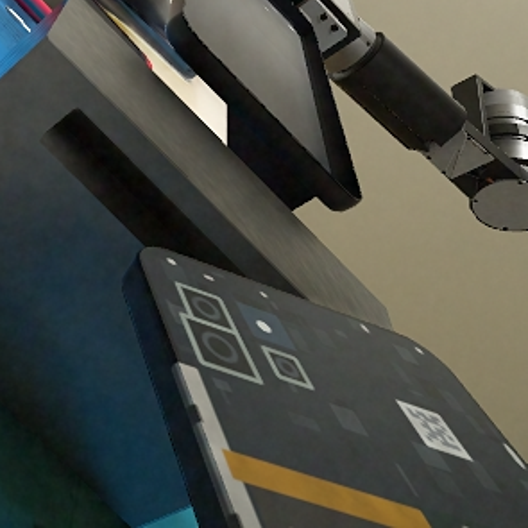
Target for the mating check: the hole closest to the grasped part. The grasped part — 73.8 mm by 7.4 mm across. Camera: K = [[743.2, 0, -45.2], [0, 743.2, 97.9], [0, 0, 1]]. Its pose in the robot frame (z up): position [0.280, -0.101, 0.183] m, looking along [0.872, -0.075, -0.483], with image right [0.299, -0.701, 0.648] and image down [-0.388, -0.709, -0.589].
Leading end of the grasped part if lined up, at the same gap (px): (169, 292)
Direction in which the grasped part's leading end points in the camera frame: [-0.01, -0.43, 0.90]
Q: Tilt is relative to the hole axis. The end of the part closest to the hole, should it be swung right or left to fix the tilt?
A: It should be swung right.
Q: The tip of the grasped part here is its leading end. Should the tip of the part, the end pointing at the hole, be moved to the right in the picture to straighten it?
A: Yes
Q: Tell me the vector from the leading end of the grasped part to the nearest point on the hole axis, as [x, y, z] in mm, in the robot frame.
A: [0.0, 14.3, -15.8]
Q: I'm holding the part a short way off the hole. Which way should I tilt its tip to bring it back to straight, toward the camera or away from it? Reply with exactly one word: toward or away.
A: away
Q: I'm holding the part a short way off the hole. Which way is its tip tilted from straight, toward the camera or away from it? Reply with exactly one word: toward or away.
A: toward
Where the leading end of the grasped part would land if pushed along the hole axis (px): (269, 248)
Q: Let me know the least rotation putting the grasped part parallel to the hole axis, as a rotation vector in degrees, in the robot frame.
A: [0, -11, -14]
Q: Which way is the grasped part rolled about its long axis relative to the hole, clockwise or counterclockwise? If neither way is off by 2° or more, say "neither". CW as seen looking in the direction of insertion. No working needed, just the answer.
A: Counterclockwise
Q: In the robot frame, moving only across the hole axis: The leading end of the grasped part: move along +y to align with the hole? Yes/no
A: Yes
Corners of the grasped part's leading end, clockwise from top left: (146, 240), (415, 338), (393, 362), (128, 268)
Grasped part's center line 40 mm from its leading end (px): (377, 476)
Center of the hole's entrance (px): (173, 239)
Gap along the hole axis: 2.06 cm
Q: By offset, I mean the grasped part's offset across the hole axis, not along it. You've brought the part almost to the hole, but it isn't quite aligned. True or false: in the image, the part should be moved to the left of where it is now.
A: True
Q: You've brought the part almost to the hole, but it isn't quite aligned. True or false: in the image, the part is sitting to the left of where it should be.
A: False
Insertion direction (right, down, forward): [0.30, -0.39, 0.87]
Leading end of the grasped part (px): (276, 304)
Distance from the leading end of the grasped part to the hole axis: 2.13 cm
